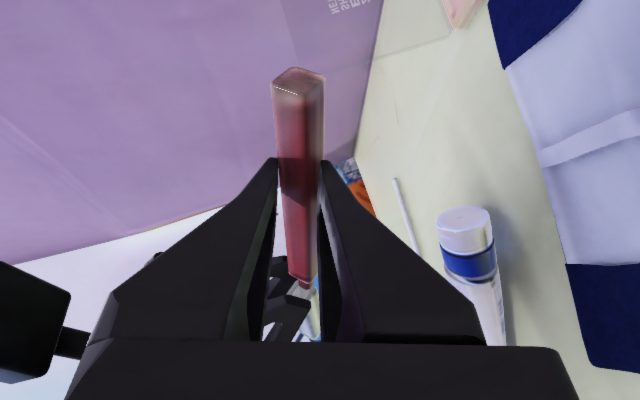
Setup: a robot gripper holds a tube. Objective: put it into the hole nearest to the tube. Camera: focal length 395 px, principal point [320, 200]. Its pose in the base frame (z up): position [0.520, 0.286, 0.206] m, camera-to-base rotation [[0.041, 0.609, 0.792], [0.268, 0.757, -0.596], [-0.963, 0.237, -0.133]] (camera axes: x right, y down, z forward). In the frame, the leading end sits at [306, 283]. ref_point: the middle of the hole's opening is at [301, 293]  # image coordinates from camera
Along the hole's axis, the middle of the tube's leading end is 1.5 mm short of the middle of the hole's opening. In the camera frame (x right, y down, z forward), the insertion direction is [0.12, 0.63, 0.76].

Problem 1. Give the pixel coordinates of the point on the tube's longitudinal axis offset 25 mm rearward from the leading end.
[304, 251]
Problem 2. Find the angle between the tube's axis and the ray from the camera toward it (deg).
31°
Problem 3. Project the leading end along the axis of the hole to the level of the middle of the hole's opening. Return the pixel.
[306, 284]
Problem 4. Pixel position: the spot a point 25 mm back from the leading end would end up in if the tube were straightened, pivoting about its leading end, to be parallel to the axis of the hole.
[297, 254]
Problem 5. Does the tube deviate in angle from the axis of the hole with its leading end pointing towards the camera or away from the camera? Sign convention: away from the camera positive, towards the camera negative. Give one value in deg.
-1
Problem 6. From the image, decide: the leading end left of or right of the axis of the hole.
Right
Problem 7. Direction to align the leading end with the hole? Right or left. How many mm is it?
Left, 4 mm
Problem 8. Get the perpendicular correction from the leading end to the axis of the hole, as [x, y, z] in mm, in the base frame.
[0.0, 3.4, 3.6]
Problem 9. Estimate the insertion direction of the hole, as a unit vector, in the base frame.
[1.00, 0.06, -0.06]
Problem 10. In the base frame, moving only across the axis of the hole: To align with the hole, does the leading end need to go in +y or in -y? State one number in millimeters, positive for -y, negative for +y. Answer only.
-3
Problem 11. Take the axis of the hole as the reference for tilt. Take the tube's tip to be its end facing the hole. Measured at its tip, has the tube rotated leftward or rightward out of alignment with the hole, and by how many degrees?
Leftward, 7°
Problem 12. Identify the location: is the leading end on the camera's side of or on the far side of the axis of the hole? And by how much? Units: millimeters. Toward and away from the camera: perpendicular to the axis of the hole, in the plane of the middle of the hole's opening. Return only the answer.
Far side, 3 mm
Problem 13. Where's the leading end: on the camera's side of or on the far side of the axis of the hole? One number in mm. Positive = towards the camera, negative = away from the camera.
-3
